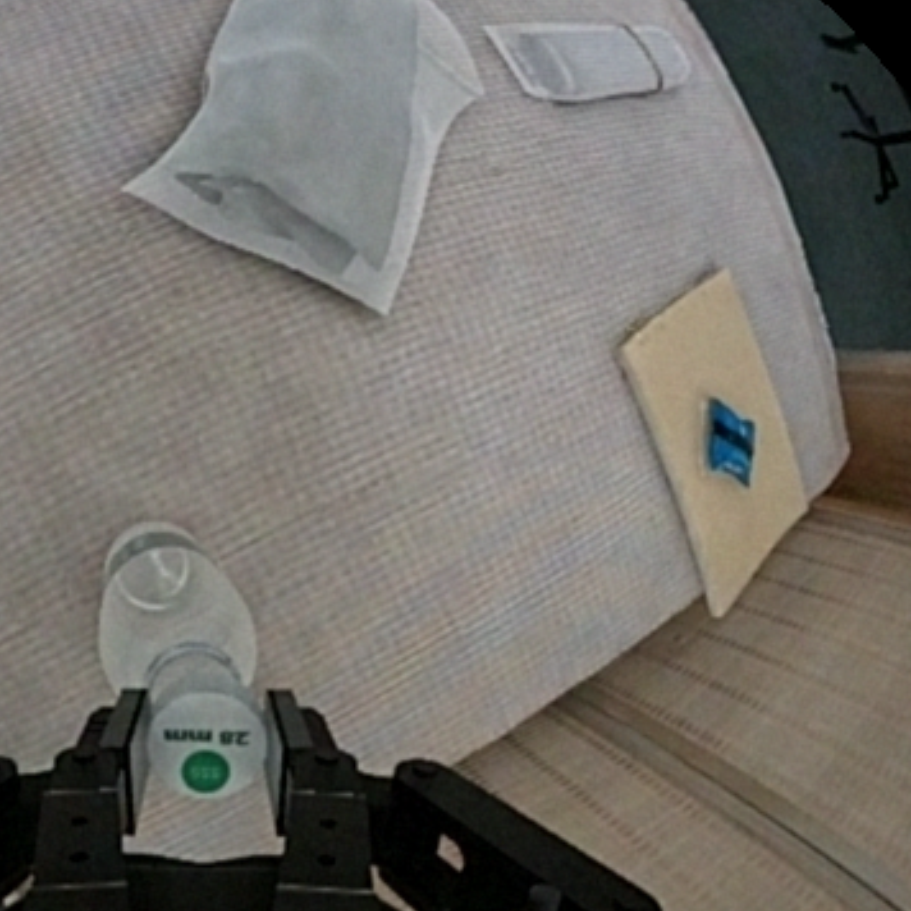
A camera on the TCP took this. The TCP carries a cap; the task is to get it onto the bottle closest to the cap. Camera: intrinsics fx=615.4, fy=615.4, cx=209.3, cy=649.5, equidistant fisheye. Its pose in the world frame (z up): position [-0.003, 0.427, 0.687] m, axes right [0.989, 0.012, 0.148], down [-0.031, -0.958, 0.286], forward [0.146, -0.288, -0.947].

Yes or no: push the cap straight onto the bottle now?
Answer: No. Swing the cap's rear end 7.9° right and 3.3° away from the camera, pivoting on its leading end. Move the cap 0.7 mm left and 2.2 mm away from the camera. Then slide it straight on.
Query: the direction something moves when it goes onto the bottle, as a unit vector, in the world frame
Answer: [0.00, 0.00, -1.00]
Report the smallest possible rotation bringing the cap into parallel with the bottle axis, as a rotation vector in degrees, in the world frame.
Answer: [1, 8, 0]
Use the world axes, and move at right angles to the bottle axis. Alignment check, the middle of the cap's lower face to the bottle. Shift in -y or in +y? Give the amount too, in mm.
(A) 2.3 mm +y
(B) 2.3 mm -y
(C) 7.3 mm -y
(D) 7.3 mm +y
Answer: B
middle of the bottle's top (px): (198, 711)
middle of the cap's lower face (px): (206, 725)
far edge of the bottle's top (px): (212, 749)
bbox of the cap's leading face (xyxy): [148, 670, 264, 777]
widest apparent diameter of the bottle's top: 89 px
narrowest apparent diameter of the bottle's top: 81 px
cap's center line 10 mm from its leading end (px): (206, 741)
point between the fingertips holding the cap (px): (206, 733)
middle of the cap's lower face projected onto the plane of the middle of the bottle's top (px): (198, 703)
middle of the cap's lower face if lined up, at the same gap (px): (206, 733)
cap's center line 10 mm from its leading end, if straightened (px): (212, 741)
